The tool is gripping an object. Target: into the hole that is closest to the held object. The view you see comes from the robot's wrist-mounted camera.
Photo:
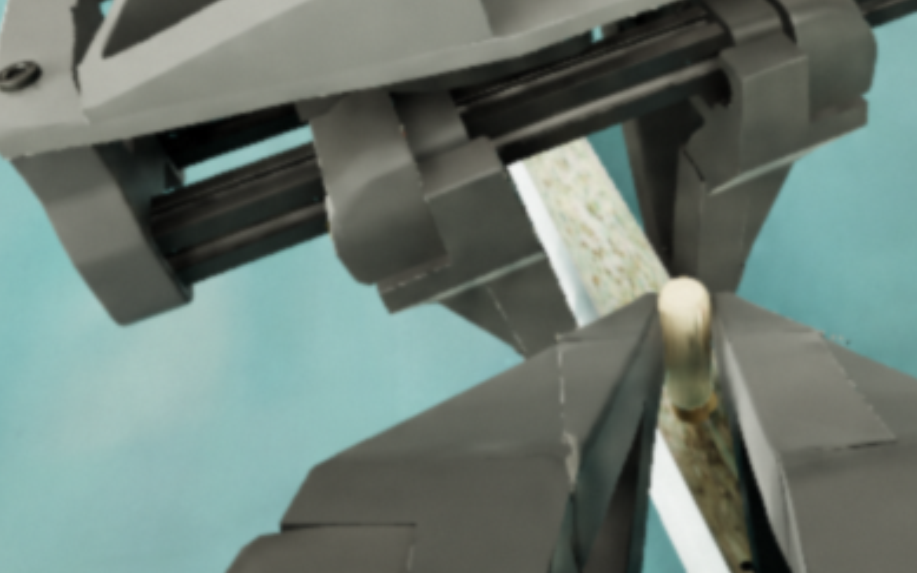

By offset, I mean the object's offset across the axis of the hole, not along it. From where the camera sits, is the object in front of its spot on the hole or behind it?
in front
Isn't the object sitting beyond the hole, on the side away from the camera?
No
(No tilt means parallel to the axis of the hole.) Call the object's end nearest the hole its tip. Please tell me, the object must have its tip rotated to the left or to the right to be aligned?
To the right.
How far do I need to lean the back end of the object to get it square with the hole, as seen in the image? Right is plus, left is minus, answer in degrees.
-4°
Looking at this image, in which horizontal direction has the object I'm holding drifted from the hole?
To the left.
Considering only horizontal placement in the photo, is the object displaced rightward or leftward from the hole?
It's displaced leftward.
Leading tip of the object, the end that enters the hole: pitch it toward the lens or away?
Away
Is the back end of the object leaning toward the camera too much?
No
